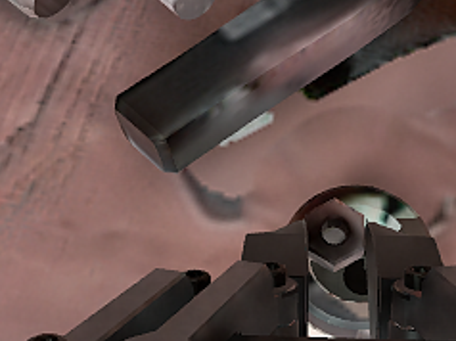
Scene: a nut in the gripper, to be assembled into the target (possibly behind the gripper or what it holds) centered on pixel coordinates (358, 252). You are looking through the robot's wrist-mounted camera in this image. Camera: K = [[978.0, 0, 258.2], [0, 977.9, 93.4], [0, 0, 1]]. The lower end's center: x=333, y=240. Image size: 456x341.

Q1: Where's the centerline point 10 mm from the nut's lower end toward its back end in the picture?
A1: x=334, y=230
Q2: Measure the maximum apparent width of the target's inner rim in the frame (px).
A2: 104 px
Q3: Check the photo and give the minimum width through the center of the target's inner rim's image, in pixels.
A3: 96 px
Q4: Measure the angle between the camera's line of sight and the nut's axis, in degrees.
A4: 13°
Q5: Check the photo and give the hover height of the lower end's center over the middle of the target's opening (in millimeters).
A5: 6.4 mm
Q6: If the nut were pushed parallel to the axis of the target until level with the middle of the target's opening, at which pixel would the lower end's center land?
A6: x=332, y=250
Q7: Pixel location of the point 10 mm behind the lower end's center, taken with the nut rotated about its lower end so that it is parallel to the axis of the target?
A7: x=334, y=223
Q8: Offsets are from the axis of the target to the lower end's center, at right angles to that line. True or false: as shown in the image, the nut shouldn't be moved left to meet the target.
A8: True
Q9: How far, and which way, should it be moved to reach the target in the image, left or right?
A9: 6.3 mm right
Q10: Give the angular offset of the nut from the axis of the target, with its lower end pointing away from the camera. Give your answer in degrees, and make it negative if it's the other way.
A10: 10
